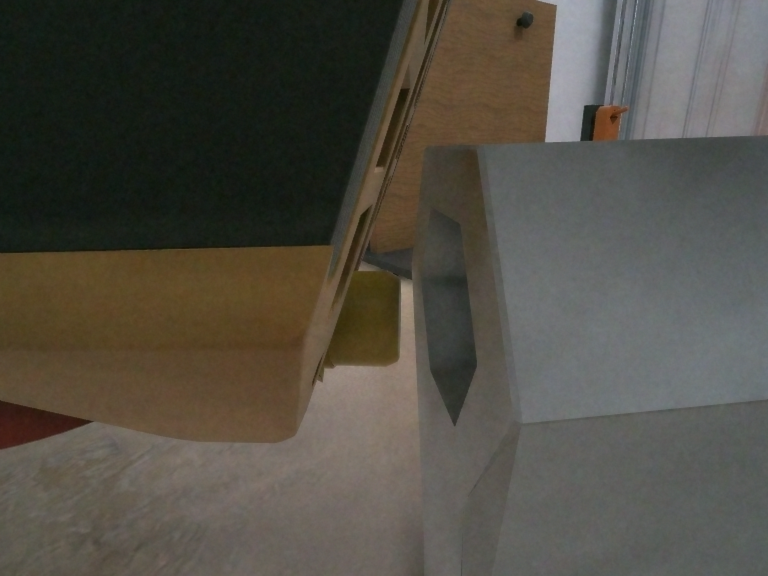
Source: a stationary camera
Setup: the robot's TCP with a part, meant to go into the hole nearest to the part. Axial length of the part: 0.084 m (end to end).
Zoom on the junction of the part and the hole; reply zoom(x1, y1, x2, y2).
zoom(220, 170, 610, 560)
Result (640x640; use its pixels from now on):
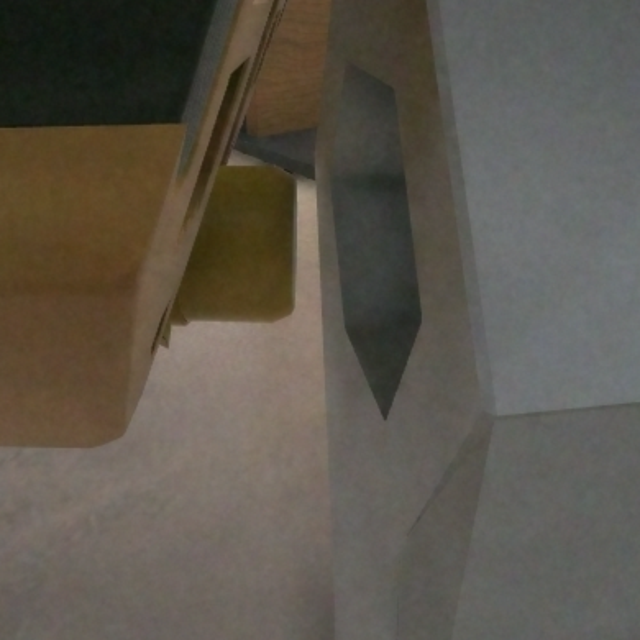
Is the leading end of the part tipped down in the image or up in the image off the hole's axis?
Down
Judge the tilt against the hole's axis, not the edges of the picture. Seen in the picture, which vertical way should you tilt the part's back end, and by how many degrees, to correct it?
Down, 5.2°
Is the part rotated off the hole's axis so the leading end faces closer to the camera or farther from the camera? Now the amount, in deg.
8.8° closer
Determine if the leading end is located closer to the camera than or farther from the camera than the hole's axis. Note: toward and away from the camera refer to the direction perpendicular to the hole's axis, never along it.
Farther
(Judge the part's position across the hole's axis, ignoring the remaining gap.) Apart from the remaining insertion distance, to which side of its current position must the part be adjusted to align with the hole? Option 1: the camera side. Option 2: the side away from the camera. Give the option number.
1
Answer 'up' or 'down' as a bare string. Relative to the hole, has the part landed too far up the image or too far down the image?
down
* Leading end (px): x=295, y=244
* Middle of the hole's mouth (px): x=364, y=232
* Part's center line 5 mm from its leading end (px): x=243, y=243
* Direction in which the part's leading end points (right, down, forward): [1.00, 0.02, -0.06]
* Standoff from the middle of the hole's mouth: 5.8 mm
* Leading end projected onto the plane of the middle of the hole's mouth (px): x=354, y=240
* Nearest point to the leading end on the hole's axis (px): x=301, y=236
